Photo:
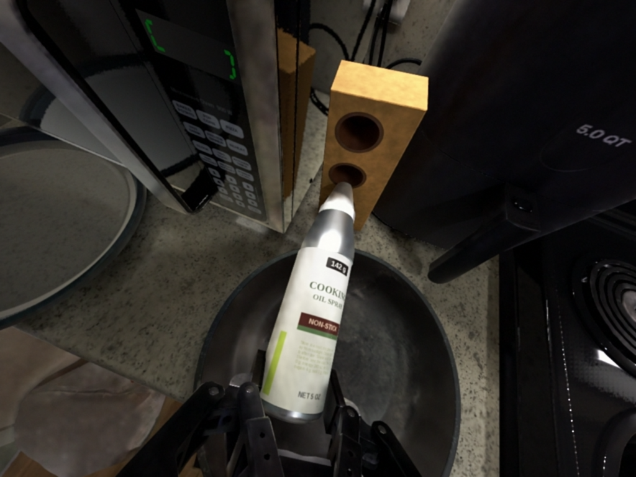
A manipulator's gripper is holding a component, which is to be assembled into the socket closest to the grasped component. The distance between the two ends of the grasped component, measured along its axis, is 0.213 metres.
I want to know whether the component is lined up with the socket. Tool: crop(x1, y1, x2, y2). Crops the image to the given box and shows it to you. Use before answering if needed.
crop(270, 130, 430, 290)
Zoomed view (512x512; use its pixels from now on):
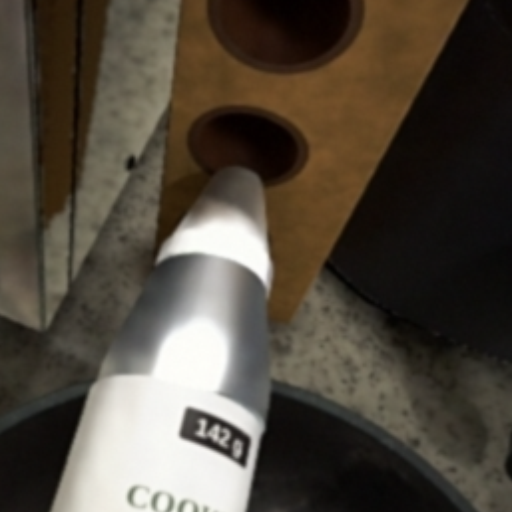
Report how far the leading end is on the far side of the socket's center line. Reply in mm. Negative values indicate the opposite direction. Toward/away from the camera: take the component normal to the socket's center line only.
9.0
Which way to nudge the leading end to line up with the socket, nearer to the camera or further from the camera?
Nearer
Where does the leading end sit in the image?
x=238, y=179
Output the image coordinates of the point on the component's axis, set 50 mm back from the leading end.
x=209, y=295
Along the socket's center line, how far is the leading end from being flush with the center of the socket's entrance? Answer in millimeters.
6.6 mm
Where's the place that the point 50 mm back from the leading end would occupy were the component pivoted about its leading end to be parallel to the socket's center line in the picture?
x=210, y=295
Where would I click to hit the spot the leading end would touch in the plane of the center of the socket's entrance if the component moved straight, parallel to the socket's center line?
x=242, y=166
